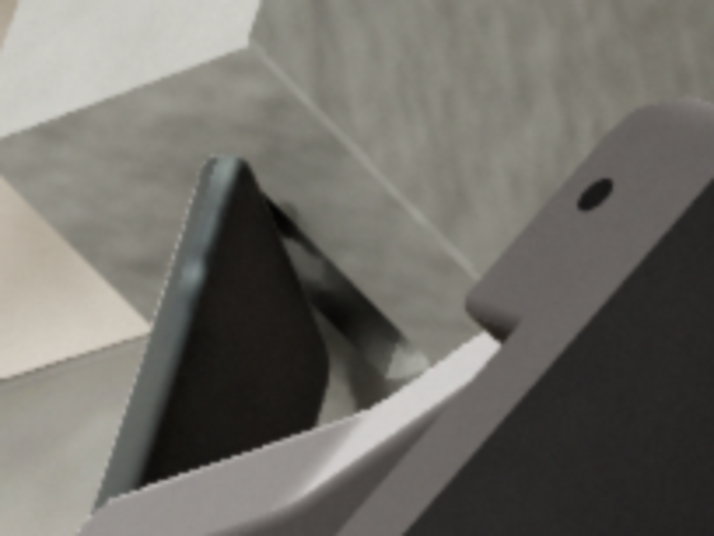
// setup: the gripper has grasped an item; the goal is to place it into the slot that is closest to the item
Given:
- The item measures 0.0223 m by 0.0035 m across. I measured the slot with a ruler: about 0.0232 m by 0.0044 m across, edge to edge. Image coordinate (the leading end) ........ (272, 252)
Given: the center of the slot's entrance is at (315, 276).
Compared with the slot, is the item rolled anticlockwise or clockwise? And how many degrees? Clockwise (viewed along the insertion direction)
19 degrees clockwise
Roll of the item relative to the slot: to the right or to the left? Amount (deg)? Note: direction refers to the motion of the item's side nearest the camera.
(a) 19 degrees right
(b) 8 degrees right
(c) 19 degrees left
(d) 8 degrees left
a
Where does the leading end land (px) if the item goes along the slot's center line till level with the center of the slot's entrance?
(282, 223)
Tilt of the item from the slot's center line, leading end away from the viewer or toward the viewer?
Away
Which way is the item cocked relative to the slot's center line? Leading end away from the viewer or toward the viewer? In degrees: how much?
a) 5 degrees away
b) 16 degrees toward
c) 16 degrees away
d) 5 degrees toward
a
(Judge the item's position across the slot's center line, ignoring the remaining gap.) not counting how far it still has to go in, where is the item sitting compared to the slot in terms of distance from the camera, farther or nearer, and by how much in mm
nearer, 4.5 mm
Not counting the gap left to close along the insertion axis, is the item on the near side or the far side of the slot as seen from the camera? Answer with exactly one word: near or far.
near
